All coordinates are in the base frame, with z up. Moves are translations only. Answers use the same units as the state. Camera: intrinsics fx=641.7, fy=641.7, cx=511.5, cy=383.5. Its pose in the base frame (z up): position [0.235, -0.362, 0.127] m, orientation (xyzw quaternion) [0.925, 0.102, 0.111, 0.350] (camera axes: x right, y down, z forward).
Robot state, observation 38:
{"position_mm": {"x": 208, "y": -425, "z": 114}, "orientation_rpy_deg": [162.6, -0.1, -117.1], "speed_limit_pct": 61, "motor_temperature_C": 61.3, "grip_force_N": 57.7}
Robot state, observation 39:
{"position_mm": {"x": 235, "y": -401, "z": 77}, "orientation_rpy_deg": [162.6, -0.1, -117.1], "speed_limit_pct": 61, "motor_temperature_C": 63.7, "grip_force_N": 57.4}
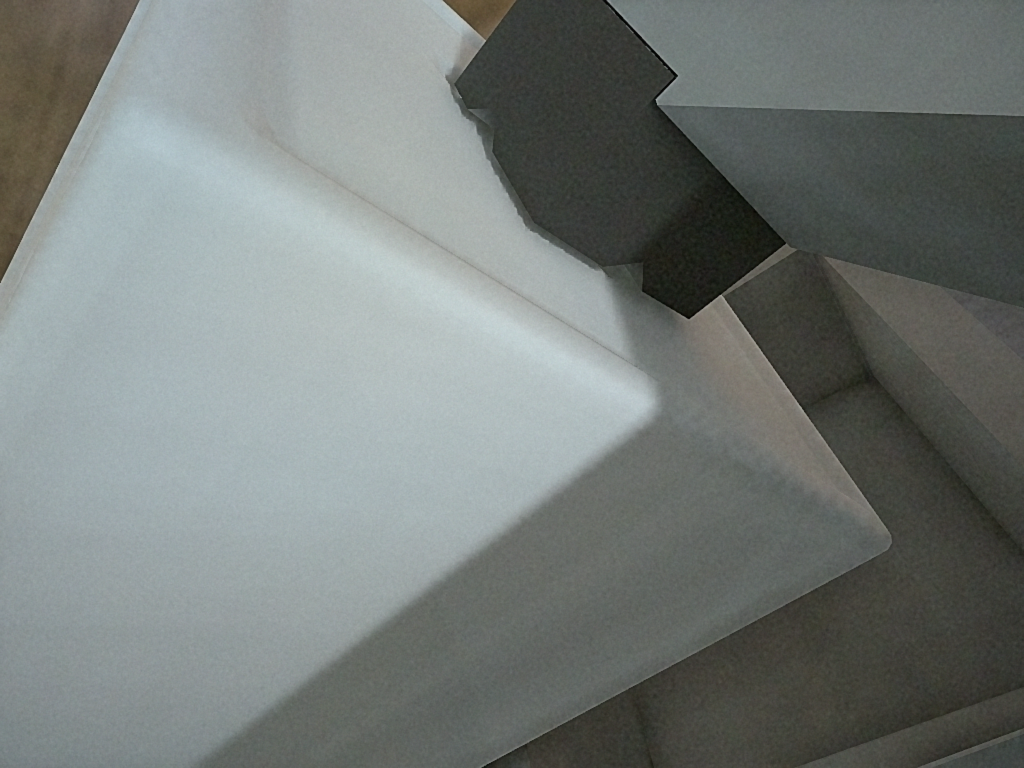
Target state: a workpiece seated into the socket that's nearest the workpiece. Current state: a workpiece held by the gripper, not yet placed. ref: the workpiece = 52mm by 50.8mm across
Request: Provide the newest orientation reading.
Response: [162.6, -0.1, -117.1]

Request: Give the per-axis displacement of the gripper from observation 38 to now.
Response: {"x": 27, "y": 24, "z": -37}

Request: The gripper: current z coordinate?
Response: 77 mm
